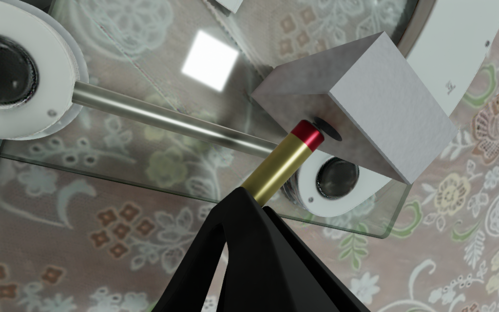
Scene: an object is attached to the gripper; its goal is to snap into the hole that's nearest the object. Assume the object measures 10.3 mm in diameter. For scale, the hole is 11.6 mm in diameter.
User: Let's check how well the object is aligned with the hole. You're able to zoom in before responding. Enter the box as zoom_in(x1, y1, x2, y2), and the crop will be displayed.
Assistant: zoom_in(220, 50, 380, 210)
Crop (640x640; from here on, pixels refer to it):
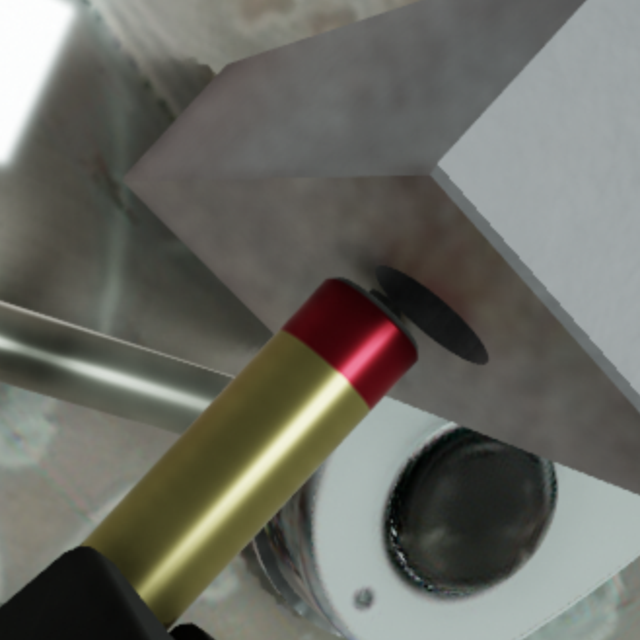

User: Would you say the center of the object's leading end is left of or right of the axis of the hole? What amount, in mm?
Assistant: 3 mm left

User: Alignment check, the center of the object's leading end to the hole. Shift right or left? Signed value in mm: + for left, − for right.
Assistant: -3

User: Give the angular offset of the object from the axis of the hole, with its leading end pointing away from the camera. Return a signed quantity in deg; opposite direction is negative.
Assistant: -1

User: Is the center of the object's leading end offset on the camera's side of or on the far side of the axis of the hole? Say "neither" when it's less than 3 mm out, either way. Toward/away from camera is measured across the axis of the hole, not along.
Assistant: Far side
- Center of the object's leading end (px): [386, 303]
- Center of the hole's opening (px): [430, 315]
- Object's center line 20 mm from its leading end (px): [225, 477]
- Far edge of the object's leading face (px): [379, 312]
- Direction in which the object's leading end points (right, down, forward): [0.68, -0.73, -0.01]
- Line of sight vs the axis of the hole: 76 deg
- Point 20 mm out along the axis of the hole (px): [261, 500]

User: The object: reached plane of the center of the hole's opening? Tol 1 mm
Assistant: Yes
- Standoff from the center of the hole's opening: 1 mm
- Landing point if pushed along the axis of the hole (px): [390, 298]
